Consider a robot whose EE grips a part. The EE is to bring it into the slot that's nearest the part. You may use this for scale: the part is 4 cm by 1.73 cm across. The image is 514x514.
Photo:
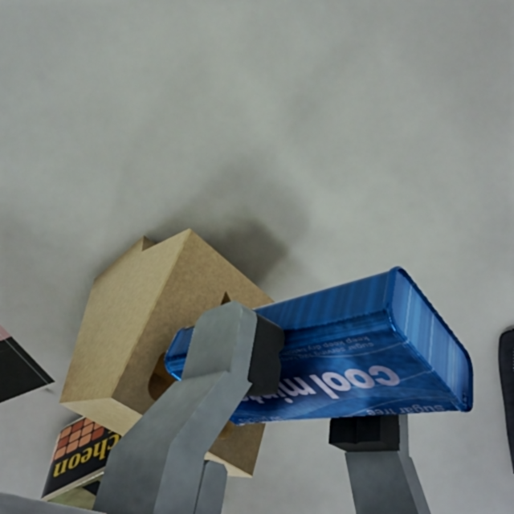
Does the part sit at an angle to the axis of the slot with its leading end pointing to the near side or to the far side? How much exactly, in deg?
1° to the near side
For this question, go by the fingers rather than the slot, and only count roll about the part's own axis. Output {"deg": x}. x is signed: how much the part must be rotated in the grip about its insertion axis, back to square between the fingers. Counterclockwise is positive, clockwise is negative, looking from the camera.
{"deg": 13}
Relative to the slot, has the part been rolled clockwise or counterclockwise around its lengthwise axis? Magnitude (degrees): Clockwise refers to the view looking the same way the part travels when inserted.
5° clockwise
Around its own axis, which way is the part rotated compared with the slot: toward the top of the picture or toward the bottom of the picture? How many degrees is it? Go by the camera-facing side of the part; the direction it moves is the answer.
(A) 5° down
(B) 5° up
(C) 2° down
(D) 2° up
B
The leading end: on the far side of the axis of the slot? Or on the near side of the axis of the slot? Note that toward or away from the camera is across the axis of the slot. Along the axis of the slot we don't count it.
Near side
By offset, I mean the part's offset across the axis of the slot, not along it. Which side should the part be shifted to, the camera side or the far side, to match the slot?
The far side, 3.6 mm.
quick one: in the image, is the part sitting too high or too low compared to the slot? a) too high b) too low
a
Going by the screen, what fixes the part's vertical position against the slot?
Bring it lower
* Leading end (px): (212, 377)
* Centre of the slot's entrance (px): (197, 395)
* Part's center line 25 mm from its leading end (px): (266, 368)
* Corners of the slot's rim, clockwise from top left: (164, 344), (242, 397), (228, 443), (143, 393)
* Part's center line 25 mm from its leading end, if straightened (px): (265, 370)
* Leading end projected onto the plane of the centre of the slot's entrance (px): (188, 380)
